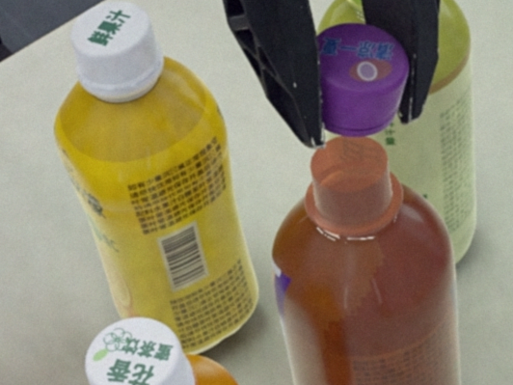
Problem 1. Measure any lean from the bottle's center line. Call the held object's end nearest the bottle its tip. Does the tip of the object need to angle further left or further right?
Further right
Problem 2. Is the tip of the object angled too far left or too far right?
Too far left
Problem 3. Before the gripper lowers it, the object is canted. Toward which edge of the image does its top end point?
Right
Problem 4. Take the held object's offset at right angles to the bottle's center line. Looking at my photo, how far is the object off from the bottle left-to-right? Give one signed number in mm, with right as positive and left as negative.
+1.8 mm
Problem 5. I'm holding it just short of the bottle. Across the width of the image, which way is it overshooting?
To the right.
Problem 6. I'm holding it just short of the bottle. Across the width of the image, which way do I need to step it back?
To the left.
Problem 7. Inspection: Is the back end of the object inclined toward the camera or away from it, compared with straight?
The back end is inclined 3° toward the camera.
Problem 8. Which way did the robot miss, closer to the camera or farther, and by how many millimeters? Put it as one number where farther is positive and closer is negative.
-2.9 mm
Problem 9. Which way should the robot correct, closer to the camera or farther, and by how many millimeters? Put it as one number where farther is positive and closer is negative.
+2.9 mm
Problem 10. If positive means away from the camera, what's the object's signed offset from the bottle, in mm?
-2.9 mm
